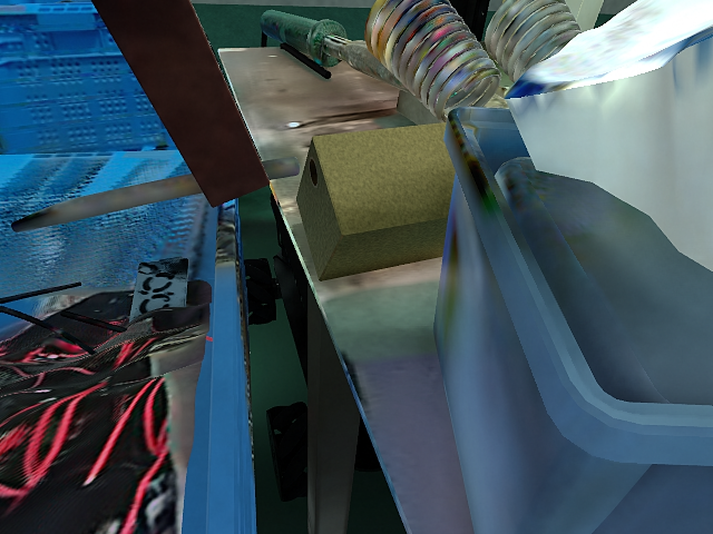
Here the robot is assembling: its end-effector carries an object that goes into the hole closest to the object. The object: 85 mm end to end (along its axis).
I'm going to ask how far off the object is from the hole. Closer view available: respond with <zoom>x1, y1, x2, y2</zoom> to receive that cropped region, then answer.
<zoom>230, 120, 350, 240</zoom>
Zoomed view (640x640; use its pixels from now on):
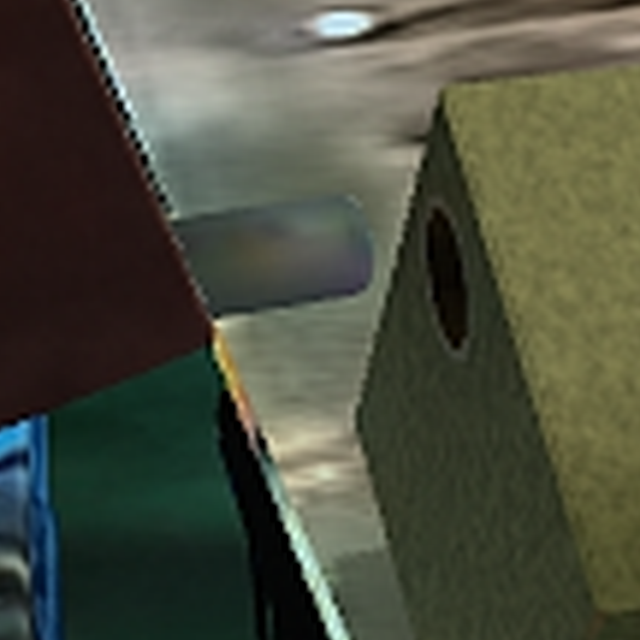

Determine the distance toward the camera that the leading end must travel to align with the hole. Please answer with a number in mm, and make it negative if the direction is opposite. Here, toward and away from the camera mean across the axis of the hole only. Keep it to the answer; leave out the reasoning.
-2.1

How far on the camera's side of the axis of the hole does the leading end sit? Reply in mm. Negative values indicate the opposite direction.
2.1
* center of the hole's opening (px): [446, 278]
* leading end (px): [371, 239]
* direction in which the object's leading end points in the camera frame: [0.94, -0.24, 0.25]
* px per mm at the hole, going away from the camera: 4.2
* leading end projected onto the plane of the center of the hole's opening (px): [449, 229]
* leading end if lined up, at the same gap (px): [369, 288]
